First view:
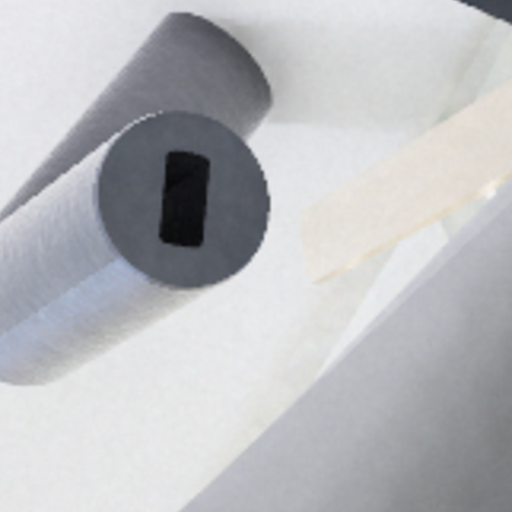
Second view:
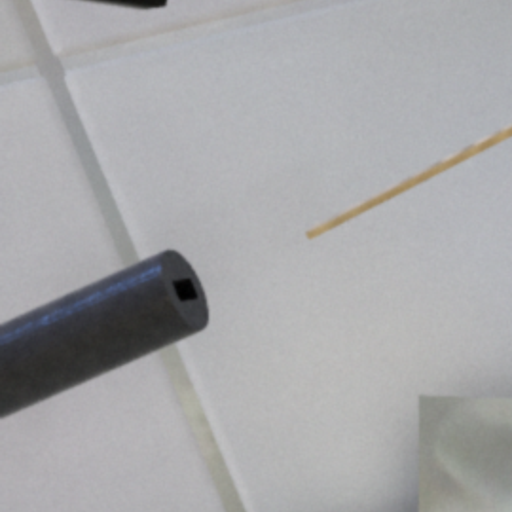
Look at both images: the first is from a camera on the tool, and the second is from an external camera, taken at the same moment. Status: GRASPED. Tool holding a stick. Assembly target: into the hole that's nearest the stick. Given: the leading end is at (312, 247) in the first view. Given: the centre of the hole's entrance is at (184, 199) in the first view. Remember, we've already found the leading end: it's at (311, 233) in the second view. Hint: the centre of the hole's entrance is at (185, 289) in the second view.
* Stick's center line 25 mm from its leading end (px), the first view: (450, 166)
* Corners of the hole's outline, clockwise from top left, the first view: (167, 148), (210, 156), (202, 249), (158, 242)
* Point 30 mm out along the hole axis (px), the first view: (344, 91)
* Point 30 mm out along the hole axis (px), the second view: (366, 209)
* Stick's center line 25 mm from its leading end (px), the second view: (461, 155)
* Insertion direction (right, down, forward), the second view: [-0.87, 0.38, 0.31]
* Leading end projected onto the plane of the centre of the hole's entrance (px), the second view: (163, 298)
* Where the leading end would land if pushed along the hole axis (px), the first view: (184, 321)

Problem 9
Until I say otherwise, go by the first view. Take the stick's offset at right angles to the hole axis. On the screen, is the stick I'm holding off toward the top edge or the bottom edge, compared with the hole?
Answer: bottom

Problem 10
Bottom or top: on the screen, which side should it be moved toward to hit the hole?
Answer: top

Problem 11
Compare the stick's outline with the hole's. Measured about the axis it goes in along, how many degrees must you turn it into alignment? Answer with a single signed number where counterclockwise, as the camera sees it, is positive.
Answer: -12.5 degrees

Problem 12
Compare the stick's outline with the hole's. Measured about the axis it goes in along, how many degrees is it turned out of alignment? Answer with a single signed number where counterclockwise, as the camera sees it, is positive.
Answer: +12.5 degrees

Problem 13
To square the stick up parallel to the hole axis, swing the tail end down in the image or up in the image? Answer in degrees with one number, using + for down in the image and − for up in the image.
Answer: -1.8

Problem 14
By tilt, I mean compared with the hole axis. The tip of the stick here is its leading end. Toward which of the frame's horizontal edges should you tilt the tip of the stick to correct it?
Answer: Toward the bottom edge

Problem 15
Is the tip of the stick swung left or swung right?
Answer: It's swung right.

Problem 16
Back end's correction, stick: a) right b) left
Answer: a
